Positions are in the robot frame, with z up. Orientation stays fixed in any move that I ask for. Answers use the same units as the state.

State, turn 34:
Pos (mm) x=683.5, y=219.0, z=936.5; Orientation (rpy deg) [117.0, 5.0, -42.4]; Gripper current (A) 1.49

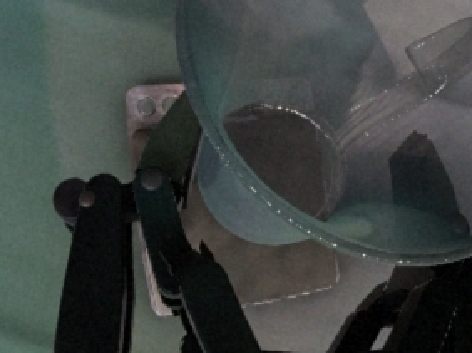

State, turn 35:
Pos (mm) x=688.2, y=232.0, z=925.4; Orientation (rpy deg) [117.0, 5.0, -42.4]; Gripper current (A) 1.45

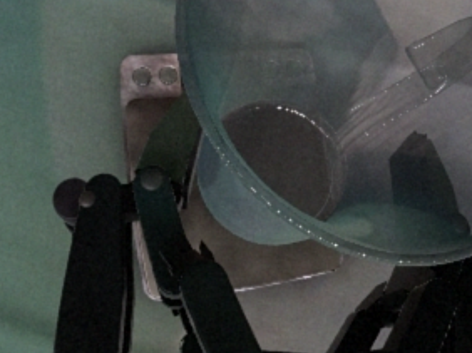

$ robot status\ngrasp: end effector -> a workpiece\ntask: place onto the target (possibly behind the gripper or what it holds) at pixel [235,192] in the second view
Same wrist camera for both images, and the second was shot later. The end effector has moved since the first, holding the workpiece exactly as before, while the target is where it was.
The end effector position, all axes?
x=688.2, y=232.0, z=925.4
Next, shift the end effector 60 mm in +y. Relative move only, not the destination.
x=0.0, y=60.0, z=0.0
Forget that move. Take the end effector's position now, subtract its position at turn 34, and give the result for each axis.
x=4.7, y=13.0, z=-11.1
